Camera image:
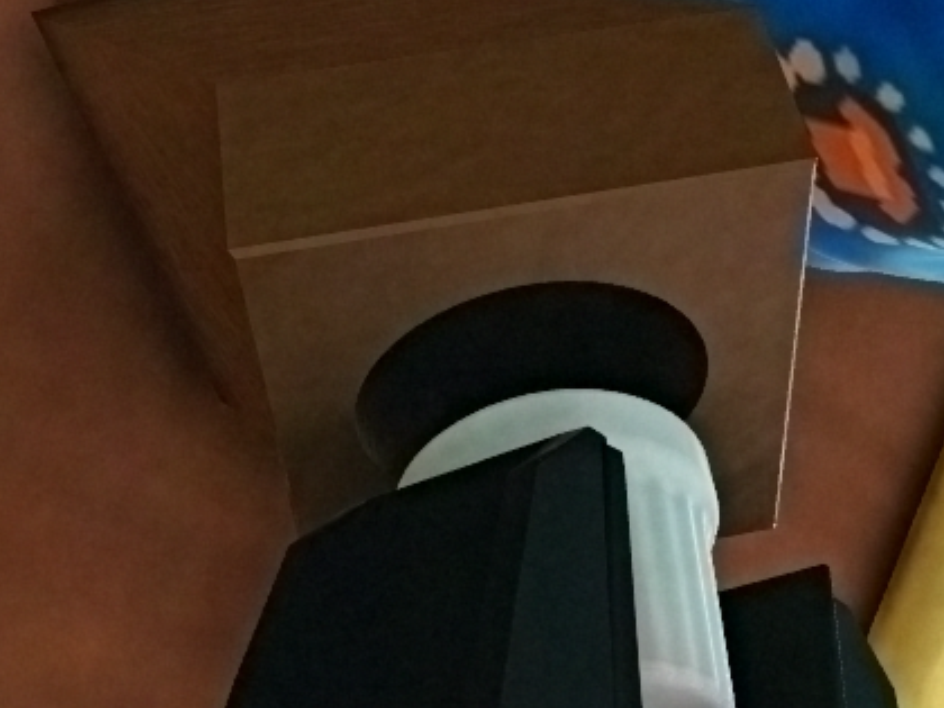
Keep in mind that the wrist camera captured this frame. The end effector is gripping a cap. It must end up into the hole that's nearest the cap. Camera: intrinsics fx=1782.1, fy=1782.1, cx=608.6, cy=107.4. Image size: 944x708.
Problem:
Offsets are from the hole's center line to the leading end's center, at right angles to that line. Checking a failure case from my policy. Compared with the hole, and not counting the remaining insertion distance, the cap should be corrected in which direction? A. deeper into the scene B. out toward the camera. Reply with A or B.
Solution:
B
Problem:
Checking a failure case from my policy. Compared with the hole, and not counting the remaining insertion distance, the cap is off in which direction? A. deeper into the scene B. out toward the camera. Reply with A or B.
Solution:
A
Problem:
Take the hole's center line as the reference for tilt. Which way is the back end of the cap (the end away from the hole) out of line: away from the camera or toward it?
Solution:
Toward it
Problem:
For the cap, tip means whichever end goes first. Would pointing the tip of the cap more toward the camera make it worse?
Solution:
No
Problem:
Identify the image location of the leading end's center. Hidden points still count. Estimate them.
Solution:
(550, 487)
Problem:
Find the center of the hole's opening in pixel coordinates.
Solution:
(534, 397)
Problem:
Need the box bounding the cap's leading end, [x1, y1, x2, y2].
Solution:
[391, 382, 704, 581]
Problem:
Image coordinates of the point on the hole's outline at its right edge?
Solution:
(708, 359)
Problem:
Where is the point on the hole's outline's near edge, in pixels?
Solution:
(510, 287)
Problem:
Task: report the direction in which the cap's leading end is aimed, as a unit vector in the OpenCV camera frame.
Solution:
[-0.17, -0.65, 0.74]
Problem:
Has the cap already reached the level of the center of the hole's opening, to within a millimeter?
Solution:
no
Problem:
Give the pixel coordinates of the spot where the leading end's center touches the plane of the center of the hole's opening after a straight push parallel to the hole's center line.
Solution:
(541, 440)
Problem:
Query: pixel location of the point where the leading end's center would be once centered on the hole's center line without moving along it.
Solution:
(544, 444)
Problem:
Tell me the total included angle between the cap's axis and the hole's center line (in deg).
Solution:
5
